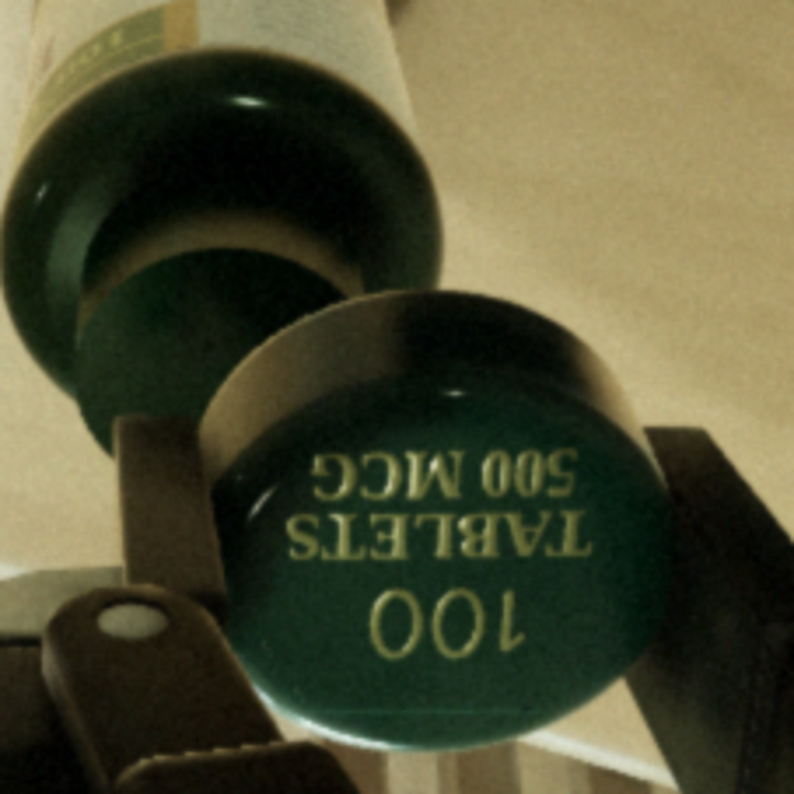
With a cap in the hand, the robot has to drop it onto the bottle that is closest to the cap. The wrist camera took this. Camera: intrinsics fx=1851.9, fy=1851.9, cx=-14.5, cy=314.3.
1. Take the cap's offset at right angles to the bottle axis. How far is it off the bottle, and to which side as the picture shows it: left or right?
16.4 mm to the right

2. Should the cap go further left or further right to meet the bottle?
left

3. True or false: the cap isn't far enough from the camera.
True

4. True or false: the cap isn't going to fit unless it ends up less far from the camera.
False
